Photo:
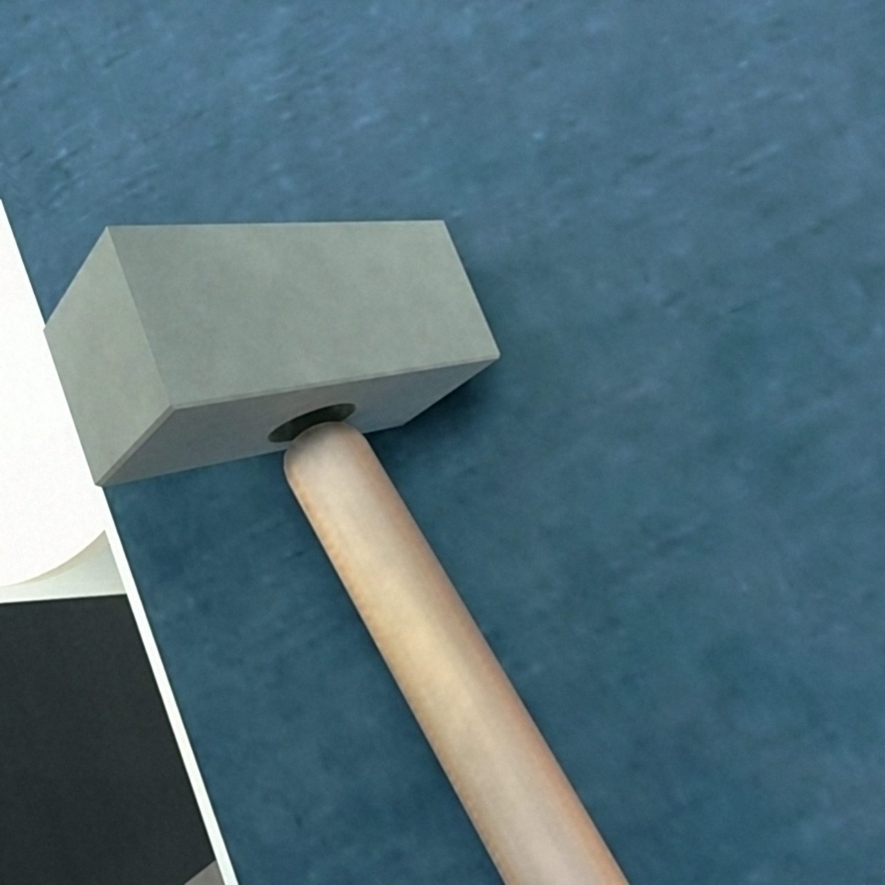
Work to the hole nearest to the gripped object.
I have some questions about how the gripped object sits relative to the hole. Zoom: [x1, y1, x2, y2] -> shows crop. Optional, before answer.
[160, 330, 550, 720]
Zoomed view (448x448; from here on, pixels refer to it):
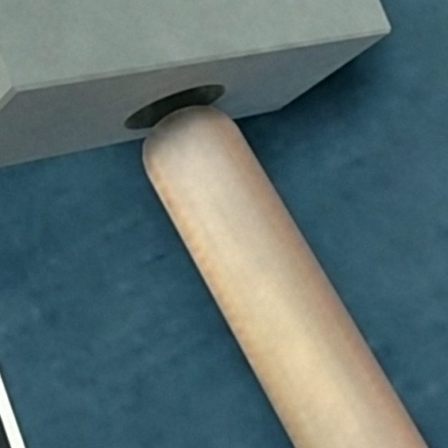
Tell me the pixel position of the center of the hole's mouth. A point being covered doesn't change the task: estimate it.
(175, 107)
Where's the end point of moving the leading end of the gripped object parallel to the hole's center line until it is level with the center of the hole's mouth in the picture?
(174, 115)
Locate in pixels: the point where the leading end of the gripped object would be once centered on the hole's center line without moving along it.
(178, 116)
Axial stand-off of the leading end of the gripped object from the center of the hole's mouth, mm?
1.4 mm
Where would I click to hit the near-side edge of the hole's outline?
(170, 94)
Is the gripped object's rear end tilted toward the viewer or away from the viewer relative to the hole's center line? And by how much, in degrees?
toward, 13°
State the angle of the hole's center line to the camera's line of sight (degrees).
76°
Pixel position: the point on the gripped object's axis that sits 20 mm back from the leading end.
(238, 235)
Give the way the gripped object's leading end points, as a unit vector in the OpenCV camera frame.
[-0.48, -0.79, 0.38]
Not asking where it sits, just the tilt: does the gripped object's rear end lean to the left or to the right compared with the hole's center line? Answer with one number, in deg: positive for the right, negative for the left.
7
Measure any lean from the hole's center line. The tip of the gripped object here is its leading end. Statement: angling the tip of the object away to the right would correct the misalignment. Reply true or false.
true
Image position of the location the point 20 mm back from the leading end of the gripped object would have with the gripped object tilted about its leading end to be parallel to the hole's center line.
(225, 249)
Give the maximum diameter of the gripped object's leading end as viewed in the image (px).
83 px
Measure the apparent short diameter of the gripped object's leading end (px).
36 px
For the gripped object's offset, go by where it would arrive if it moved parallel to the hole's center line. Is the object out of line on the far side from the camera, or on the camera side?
On the far side from the camera, 4.5 mm.
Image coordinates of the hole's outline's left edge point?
(122, 126)
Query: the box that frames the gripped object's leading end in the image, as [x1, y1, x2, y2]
[139, 97, 214, 148]
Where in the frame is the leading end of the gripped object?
(177, 123)
